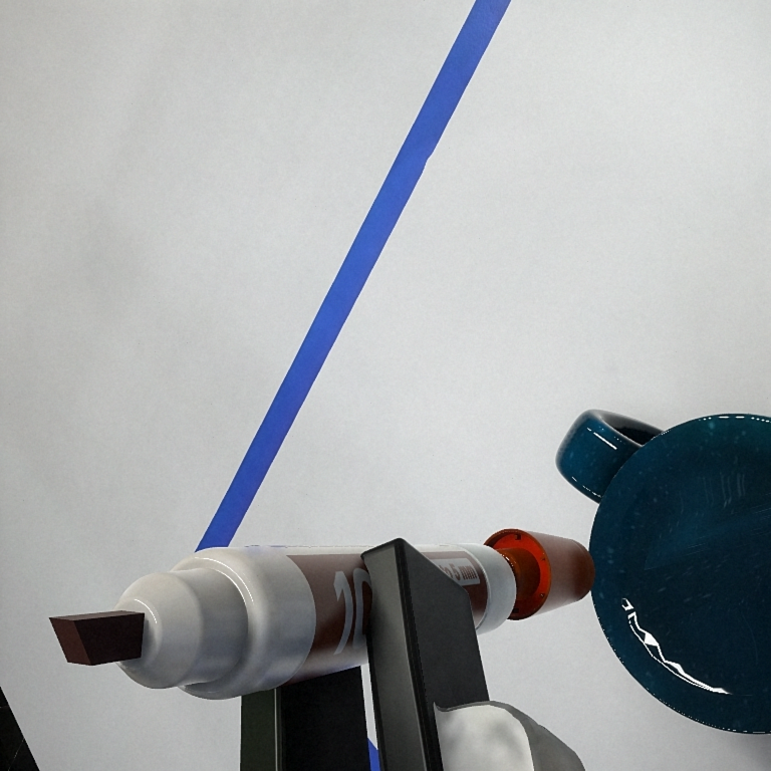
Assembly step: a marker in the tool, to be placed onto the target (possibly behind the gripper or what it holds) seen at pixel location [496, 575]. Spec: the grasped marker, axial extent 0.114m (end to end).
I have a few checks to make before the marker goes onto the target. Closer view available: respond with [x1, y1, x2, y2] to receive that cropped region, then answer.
[410, 520, 550, 660]
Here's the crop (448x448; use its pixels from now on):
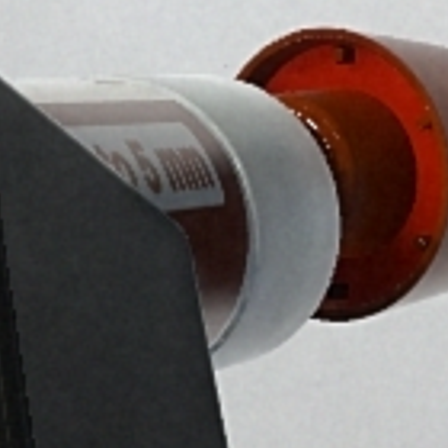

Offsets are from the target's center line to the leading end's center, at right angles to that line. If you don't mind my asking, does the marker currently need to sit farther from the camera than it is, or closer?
closer

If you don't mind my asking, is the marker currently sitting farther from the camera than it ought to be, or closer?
farther

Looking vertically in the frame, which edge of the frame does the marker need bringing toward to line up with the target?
The top edge

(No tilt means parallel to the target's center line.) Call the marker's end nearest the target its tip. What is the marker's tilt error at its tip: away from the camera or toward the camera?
The tip is off by 16.6° away from the camera.

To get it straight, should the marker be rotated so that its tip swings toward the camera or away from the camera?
Toward the camera
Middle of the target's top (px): (277,176)
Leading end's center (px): (205,219)
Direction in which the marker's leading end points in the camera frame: [0.42, 0.15, 0.89]
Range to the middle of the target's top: 19.3 cm
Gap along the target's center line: 4 mm
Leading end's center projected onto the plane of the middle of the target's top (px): (241,216)
